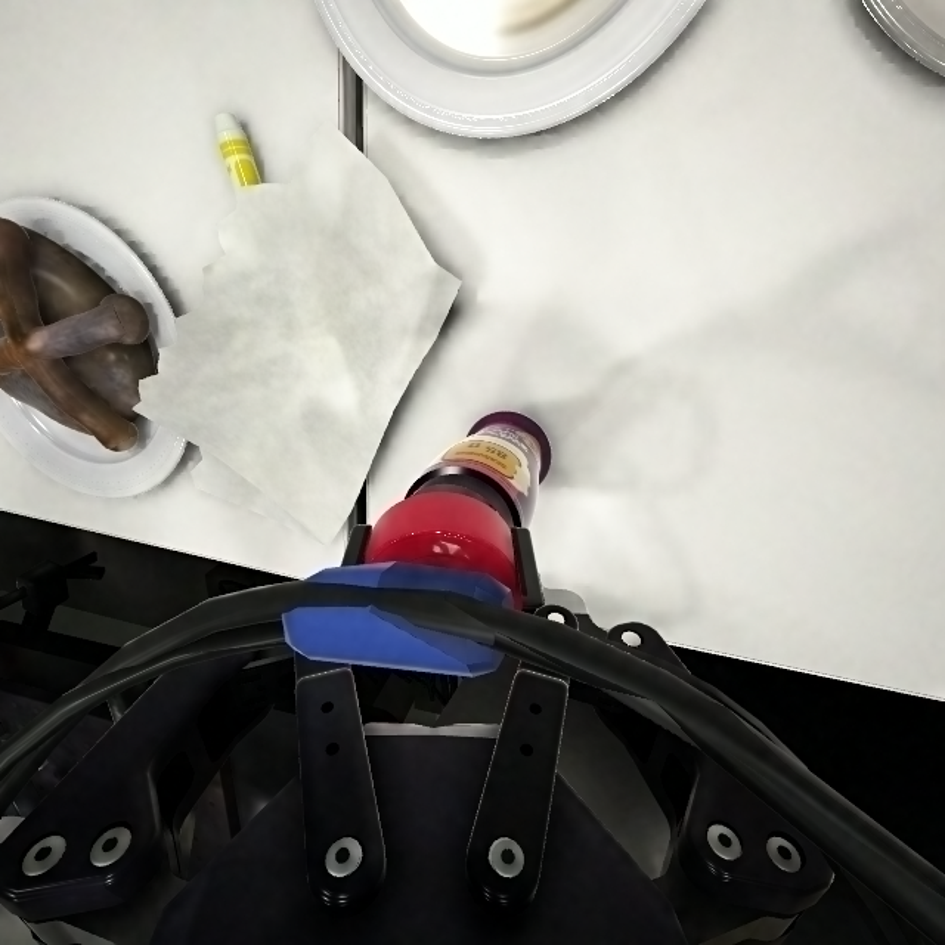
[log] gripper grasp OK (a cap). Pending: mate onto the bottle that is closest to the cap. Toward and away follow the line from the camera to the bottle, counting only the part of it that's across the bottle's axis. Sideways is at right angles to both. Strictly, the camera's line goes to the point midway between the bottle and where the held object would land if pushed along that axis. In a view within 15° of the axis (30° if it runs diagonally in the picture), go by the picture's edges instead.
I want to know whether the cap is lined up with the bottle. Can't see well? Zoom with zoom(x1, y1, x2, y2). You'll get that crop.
zoom(290, 410, 560, 680)
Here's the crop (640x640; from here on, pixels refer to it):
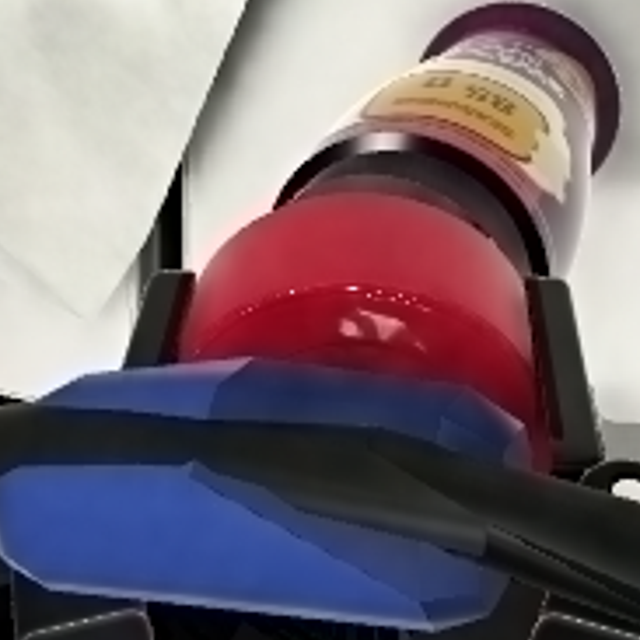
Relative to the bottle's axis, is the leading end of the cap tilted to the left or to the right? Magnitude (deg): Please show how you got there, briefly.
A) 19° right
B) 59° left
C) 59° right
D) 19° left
Leading end at (361, 335)
10 mm back along its center line: (358, 382)
If it were straight, that would be at (339, 369)
The difference has a component of 23.5 px to the right
At about 7.32 px/mm, that's 23.5 / 7.32 = 3.2 mm
Its tail end leans asin(3.2 / 10) = 19° that way, so its leading end points to the left
Answer: D
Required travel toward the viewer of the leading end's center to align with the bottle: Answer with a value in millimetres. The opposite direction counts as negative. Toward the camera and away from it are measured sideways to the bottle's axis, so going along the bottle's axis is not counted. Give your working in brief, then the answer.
Leading end at (361, 335), bottle at (382, 304)
Gap along the axis ≈ 10.0 mm
Pushed straight on, it lands at (382, 305)
Its miss has a component of 0.5 px away from the viewer
Scale that way ≈ 5.66 px/mm
Offset = 0.5 / 5.66 = 0.1 mm
Answer: +0.1
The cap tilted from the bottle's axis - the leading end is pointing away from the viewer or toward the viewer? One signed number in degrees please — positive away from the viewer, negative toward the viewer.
-2
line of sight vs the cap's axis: 40°
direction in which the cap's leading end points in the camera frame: [-0.01, -0.51, 0.86]
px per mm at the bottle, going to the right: 6.6
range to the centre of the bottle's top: 18.4 cm
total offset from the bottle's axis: 0.1 mm
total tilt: 19°
